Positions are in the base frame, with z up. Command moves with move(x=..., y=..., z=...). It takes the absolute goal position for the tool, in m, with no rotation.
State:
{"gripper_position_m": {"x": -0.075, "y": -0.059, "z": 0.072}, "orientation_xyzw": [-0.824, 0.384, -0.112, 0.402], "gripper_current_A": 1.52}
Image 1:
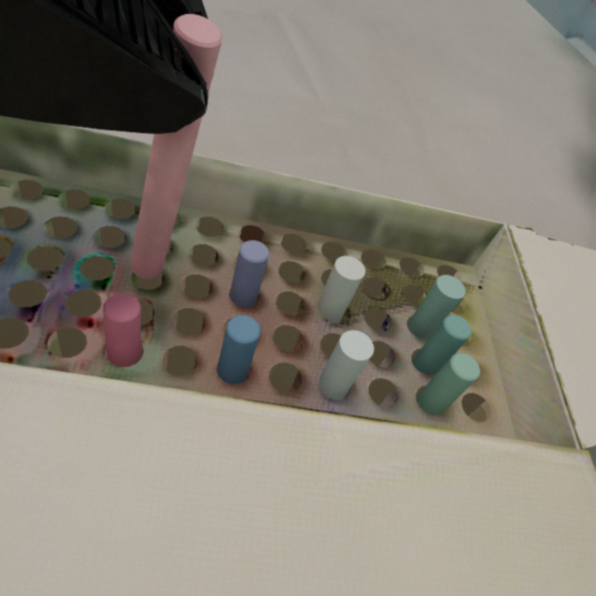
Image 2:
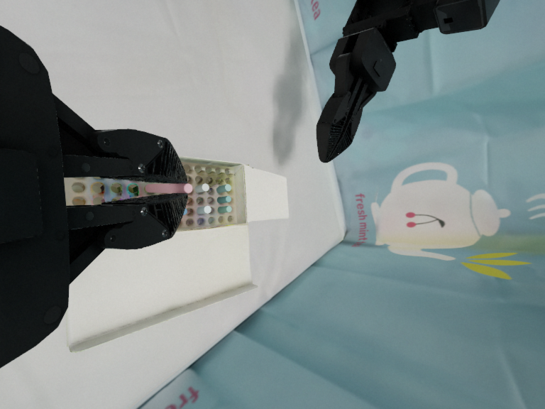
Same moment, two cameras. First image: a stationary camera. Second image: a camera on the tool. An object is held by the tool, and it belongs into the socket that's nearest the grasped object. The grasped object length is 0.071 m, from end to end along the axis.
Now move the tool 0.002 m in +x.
move(x=-0.073, y=-0.059, z=0.072)
